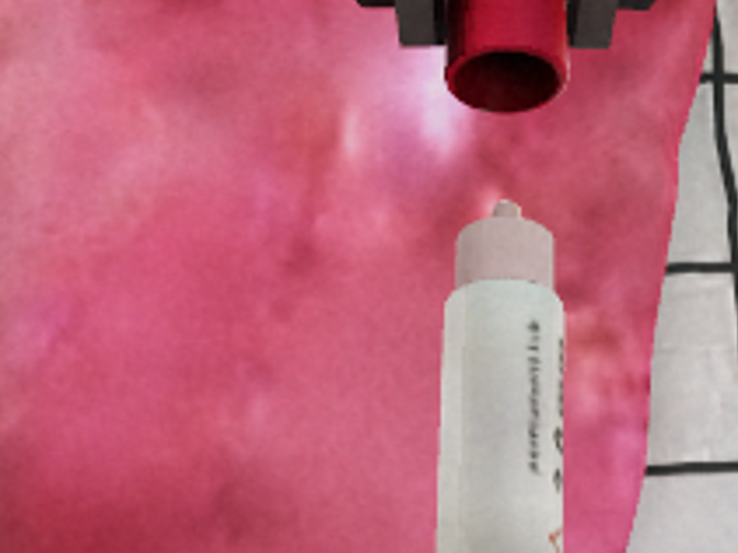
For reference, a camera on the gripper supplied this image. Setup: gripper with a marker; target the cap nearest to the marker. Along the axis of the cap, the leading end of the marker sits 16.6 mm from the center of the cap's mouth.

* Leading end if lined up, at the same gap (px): (506, 195)
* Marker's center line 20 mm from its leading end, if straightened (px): (505, 345)
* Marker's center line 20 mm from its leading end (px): (503, 340)
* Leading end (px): (506, 202)
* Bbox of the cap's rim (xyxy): [454, 51, 559, 111]
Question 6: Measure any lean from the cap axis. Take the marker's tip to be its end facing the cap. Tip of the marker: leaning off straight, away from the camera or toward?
Away
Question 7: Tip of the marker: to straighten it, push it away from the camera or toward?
Toward
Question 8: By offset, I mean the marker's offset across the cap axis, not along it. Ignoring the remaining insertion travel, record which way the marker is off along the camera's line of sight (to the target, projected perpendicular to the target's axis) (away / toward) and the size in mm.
Away, 1.7 mm
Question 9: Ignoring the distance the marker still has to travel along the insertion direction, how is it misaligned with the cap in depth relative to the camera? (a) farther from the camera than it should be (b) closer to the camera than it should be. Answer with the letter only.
a
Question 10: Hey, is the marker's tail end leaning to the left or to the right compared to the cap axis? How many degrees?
0.8 degrees left
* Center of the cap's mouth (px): (506, 82)
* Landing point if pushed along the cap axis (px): (506, 89)
